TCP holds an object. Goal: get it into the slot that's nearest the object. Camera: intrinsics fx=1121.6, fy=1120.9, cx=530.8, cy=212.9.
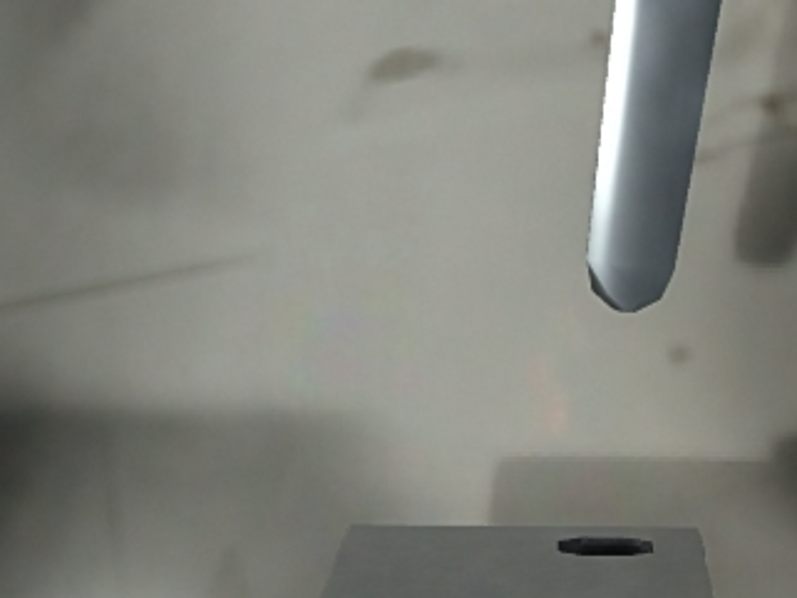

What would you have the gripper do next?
Tilt the object's back end 8 degrees to the left and 6 degrees toward the viewer, pivoting on its leading end. Move the object 2 mm to the left and 1 mm toward the viewer. Then slide it straight in.

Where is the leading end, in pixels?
[623, 308]

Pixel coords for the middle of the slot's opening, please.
[605, 546]

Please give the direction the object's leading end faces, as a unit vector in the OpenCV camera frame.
[-0.13, 0.98, 0.13]

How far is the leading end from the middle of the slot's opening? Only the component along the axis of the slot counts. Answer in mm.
33 mm

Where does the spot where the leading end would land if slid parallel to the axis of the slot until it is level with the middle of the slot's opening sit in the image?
[621, 541]

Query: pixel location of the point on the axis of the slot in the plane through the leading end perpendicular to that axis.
[606, 311]
